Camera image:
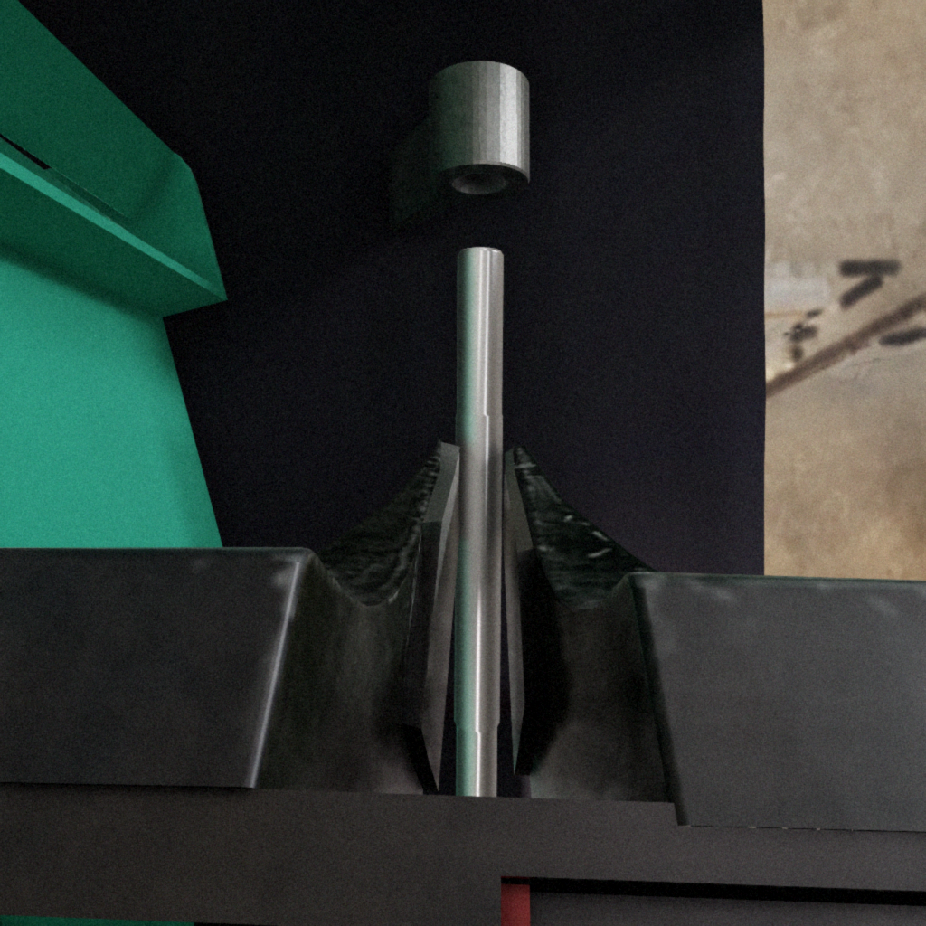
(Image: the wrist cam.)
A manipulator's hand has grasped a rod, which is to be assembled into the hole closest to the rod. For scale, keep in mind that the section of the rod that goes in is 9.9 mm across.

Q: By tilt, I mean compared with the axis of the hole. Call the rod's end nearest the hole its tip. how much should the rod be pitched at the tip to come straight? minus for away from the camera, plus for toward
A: -4°

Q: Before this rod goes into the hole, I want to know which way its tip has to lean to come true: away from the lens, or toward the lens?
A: Away from the lens

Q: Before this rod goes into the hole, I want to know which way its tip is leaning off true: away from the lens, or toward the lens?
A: Toward the lens

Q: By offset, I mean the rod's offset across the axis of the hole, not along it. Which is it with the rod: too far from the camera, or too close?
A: Too close to the camera, 3.5 mm.

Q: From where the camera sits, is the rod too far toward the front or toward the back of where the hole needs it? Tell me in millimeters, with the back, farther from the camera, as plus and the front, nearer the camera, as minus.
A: -3.5 mm

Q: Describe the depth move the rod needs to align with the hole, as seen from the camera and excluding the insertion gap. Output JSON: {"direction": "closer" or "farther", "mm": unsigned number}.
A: {"direction": "farther", "mm": 3.5}
